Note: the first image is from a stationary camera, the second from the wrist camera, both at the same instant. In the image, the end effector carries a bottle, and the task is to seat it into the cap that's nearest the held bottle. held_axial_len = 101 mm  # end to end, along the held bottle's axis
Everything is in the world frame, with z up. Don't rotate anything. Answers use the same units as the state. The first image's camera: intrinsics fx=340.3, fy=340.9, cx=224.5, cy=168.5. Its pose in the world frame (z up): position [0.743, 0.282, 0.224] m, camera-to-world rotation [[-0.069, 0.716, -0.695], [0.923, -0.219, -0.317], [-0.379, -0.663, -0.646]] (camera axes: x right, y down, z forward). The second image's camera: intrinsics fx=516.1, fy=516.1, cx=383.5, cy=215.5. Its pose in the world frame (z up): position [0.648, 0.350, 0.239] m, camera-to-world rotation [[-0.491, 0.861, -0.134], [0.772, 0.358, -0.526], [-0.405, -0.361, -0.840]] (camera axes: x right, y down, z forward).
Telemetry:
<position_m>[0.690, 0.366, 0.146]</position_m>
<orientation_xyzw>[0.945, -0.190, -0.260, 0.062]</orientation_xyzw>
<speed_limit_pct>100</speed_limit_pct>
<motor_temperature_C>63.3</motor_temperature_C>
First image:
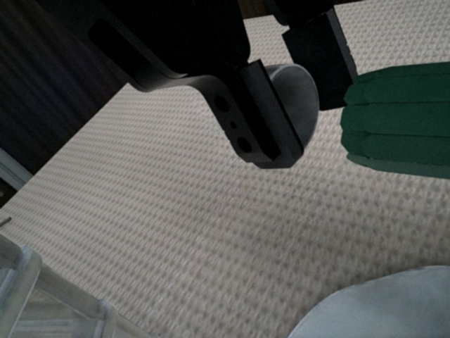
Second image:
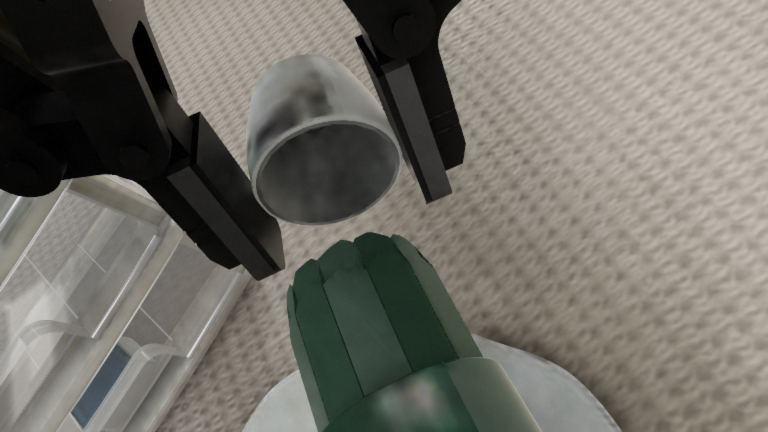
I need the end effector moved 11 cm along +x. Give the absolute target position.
[0.800, 0.366, 0.146]
